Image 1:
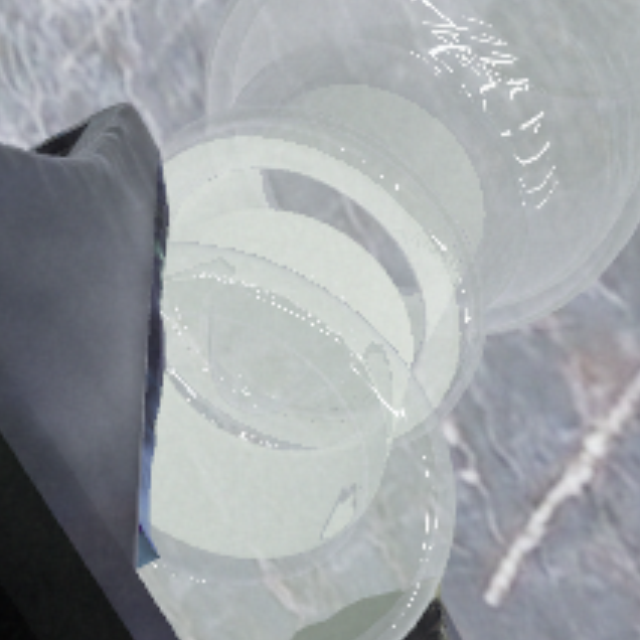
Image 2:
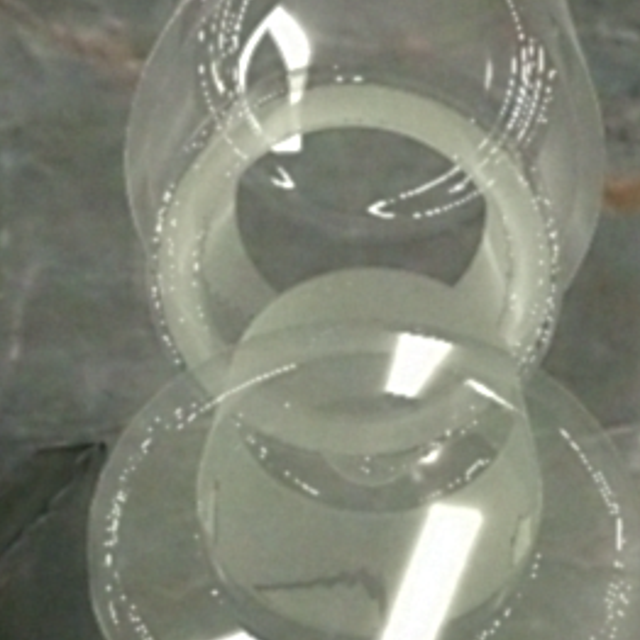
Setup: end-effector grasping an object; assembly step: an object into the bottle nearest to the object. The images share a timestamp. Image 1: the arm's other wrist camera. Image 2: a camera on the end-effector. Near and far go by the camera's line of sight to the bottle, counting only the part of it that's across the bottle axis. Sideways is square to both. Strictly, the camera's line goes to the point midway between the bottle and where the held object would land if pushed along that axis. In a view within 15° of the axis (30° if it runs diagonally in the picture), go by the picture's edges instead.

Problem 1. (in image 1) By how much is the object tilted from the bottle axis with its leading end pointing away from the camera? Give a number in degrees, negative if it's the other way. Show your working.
If it were straight, the object would be seen about 42° from end-on
It's seen about 33° from end-on
Its back end leans 42 - 33 = 9° closer to the camera, so its leading end points farther from the camera
=> 9
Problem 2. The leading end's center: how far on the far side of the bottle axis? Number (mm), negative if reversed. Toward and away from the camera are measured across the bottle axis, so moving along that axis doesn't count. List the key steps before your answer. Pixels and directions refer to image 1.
Image 1: leading end at [278, 333], bottle at [287, 297]
Image 2: leading end at [373, 395], bottle at [355, 274]
Let g be the gap along the axis, d the offset away from image 1's camera, and s the offset to the right in image 1
s ≈ 1.2 mm
In image 1 it looks 2.8 mm out along the axis: 0.66 g + 0.75 d = 2.8
In image 2 it looks 9.1 mm out along the axis: 0.32 g - 0.8 d + 0.51 s = 9.1
Solving: g = 11.2 mm, d = -6.1 mm
=> -6.1
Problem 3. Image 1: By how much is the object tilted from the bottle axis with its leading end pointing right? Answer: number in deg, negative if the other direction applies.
-5
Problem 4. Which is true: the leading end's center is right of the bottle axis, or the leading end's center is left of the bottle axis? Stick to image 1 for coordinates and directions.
Right
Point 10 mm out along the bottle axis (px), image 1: [239, 359]
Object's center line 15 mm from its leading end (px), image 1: [225, 429]
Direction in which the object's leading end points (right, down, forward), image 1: [0.27, -0.41, 0.87]
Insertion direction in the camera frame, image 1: [0.41, -0.46, 0.78]
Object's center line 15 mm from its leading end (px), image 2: [369, 507]
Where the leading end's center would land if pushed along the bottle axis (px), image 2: [376, 344]
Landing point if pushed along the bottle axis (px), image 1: [332, 262]
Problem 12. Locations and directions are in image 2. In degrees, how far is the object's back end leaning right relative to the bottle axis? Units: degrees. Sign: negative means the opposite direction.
1
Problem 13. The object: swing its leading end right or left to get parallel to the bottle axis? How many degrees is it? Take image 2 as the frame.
1° right
